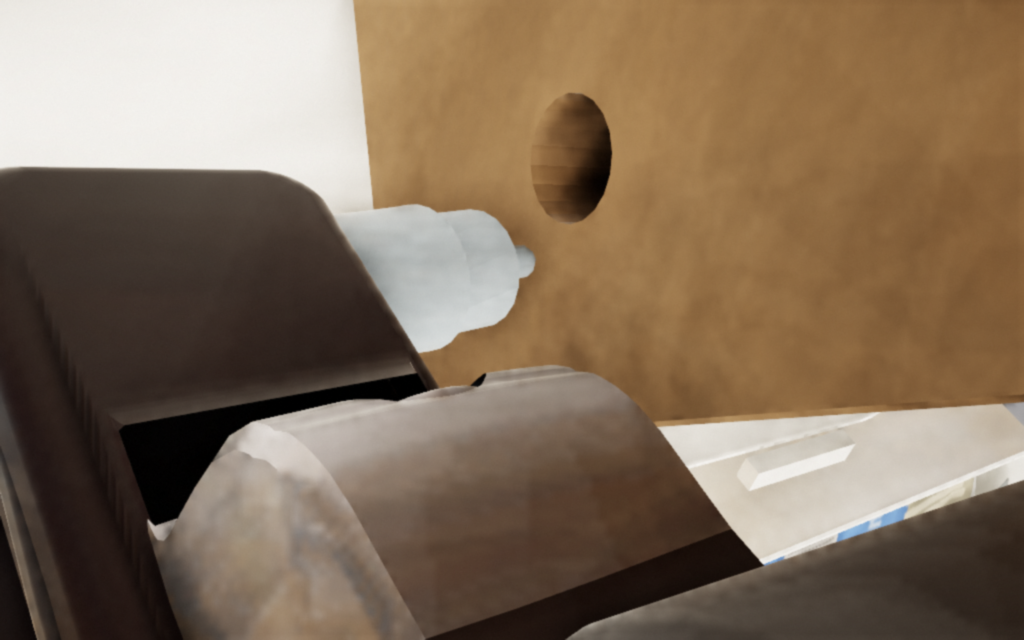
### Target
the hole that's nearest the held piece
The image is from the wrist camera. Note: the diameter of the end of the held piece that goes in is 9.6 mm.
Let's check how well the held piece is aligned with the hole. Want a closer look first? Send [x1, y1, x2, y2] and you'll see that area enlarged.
[220, 20, 750, 550]
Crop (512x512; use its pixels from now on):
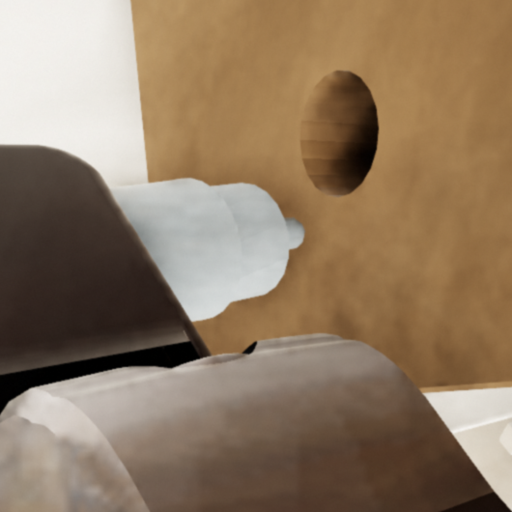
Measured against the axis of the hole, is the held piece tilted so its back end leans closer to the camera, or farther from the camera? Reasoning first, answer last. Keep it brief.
Leading end at (299, 231)
10 mm back along its center line: (218, 244)
If it were straight, that would be at (203, 232)
The difference has a component of 12.7 px closer to the camera
At about 6.38 px/mm, that's 12.7 / 6.38 = 2.0 mm
Its back end leans asin(2.0 / 10) = 12° that way, so its leading end points farther from the camera
Answer: closer
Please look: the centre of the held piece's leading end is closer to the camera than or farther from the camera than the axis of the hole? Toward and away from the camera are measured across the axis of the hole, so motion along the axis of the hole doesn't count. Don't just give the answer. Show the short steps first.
Leading end at (299, 231), hole at (337, 134)
Gap along the axis ≈ 2.2 mm
Pushed straight in, it lands at (319, 231)
Its miss has a component of 15.1 px farther from the camera
Scale that way ≈ 6.93 px/mm
Offset = 15.1 / 6.93 = 2.2 mm
Answer: farther
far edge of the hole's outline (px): (299, 135)
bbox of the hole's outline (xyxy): [299, 70, 378, 197]
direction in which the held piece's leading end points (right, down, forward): [0.68, -0.15, 0.72]
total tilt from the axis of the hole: 13°
